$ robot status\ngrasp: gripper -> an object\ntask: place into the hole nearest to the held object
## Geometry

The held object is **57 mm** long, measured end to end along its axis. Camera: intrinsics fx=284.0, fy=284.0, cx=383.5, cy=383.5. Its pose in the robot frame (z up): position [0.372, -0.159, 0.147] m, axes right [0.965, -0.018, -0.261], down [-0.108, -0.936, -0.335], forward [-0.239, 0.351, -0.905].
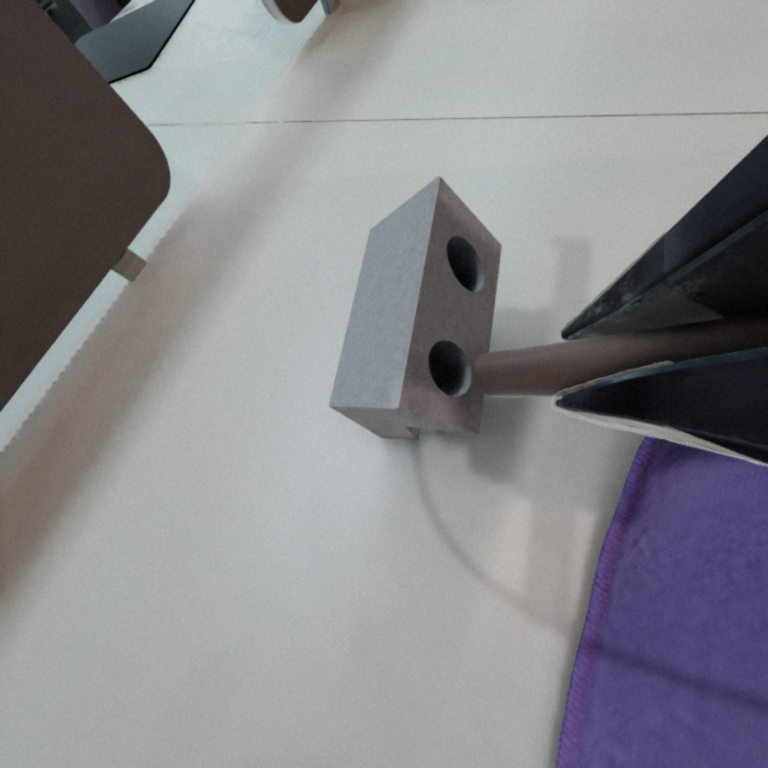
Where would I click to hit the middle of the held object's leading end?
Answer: (489, 375)

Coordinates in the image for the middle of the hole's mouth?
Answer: (451, 368)

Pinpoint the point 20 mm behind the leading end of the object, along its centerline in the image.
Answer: (567, 369)

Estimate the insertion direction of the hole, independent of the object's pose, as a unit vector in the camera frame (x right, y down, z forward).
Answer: [-0.63, 0.04, 0.78]

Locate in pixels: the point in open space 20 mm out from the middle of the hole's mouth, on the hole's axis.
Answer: (522, 361)

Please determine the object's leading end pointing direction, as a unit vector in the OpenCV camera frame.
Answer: [-0.62, 0.04, 0.79]

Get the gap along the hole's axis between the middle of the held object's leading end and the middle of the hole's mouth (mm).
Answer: 6.0

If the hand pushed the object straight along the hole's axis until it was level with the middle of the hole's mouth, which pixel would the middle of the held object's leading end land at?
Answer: (471, 376)

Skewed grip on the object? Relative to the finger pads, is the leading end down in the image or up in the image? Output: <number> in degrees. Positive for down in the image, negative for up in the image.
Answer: 0

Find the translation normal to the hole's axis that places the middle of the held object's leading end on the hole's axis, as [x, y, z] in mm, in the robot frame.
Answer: [-5.4, 0.1, 7.9]

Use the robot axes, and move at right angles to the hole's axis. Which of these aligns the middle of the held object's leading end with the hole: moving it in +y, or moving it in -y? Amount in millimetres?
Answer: 0.1 mm +y

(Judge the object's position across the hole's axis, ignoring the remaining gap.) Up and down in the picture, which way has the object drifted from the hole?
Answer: Down

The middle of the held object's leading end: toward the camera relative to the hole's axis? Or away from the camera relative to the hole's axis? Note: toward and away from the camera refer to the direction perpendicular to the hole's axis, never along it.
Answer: Away

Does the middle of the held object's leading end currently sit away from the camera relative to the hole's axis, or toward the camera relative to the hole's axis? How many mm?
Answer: 9.1 mm away

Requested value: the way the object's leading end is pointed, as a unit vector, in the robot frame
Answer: [-0.79, 0.25, -0.57]

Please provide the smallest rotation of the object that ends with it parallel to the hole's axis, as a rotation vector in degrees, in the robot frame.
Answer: [0, 1, 0]
